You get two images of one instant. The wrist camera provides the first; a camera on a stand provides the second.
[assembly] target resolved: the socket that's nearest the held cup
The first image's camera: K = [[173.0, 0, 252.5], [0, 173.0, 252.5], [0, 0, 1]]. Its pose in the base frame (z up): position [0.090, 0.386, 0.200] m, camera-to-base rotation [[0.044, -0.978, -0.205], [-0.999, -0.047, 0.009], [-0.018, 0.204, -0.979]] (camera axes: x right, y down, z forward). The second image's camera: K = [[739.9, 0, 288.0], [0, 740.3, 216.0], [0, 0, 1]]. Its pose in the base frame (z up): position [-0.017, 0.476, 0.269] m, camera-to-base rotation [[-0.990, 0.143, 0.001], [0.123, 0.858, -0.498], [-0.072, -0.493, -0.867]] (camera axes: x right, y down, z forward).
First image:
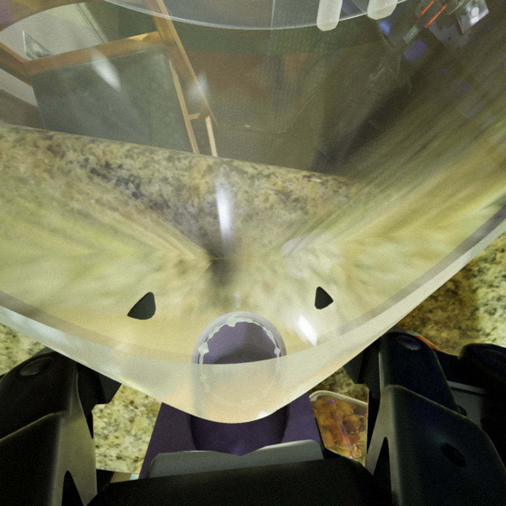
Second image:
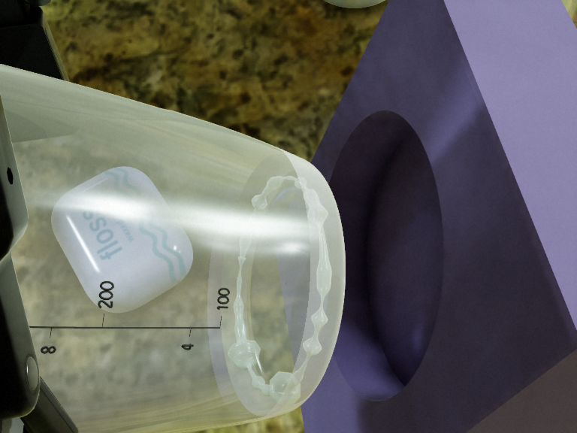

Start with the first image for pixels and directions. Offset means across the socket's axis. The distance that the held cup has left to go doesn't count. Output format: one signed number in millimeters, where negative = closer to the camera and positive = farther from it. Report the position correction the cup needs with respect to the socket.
-16
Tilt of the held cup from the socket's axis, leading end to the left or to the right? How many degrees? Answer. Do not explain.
0.6 deg right
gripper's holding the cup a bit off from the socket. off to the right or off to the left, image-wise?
to the right
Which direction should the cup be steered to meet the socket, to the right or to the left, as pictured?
It should be steered to the left.
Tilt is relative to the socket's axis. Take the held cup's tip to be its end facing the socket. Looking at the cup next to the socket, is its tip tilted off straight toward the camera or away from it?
Its tip is tilted off away from the camera.
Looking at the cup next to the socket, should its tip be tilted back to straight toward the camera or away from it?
Its tip should be tilted back toward the camera.
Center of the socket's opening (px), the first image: [239, 392]
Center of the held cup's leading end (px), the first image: [240, 357]
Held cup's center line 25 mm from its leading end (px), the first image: [239, 342]
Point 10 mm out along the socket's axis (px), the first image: [239, 386]
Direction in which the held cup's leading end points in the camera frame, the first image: [-0.03, 0.77, 0.64]
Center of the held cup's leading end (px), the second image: [291, 285]
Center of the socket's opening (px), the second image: [369, 254]
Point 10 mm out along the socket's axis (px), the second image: [333, 253]
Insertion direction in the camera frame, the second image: [0.95, 0.05, 0.32]
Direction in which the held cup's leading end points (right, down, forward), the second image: [0.91, 0.11, 0.40]
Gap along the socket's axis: 16 mm
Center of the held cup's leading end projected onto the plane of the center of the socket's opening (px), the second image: [347, 286]
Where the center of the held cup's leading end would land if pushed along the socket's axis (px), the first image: [240, 367]
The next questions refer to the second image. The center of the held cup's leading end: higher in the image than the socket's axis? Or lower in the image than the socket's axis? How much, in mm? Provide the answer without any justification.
8 mm lower
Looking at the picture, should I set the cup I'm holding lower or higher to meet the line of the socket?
higher
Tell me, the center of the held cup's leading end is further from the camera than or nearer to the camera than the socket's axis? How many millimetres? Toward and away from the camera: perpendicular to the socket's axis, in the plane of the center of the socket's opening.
14 mm further
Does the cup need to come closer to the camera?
Yes.
